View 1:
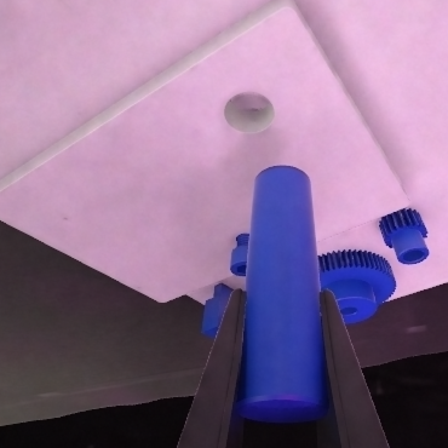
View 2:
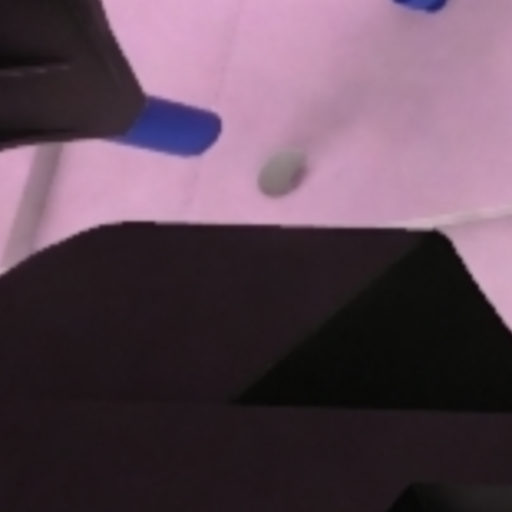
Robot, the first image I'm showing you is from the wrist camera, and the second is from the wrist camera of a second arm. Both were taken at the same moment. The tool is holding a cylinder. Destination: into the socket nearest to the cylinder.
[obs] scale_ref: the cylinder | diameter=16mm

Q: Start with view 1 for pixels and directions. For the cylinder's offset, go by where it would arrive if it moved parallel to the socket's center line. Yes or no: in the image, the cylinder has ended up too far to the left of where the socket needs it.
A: No
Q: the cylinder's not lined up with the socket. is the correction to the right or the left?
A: to the left
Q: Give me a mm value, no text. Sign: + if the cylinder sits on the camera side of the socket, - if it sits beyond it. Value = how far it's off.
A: -4.0
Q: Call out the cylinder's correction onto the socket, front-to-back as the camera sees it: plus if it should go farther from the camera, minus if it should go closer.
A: -4.0 mm
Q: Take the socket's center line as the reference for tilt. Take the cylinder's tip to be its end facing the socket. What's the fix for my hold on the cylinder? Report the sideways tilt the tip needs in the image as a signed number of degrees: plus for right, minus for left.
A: -3°
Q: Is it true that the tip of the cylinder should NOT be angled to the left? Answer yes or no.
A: no
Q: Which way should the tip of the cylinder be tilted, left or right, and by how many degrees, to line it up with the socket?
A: Left, 3 degrees
